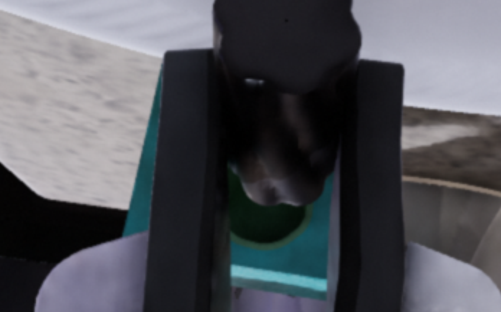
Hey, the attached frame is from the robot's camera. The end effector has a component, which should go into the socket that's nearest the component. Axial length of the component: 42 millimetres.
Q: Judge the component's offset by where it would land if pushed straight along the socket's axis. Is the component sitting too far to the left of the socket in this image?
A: No

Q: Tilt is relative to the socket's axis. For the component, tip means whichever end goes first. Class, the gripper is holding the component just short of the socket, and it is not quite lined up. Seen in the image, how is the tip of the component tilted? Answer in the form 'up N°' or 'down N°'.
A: down 4°

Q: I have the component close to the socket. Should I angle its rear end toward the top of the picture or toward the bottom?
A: Bottom

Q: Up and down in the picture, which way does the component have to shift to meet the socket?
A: Up

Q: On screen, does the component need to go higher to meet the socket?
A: Yes

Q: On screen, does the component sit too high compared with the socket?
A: No
